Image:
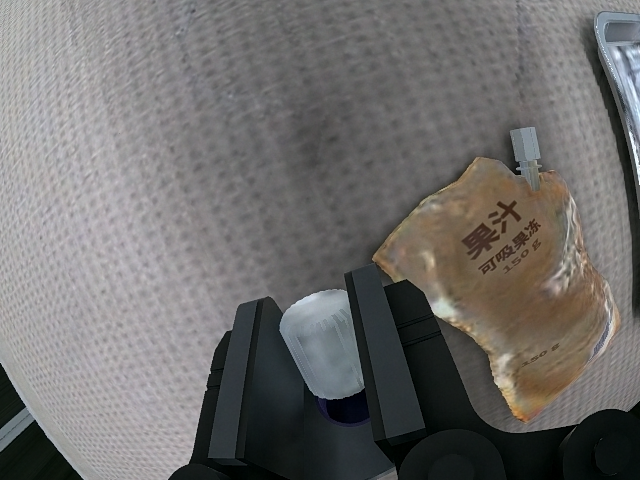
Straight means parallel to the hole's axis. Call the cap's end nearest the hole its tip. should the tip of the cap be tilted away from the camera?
yes
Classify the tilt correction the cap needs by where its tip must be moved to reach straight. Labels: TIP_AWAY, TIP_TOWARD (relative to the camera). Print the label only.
TIP_AWAY
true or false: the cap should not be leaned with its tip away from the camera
false
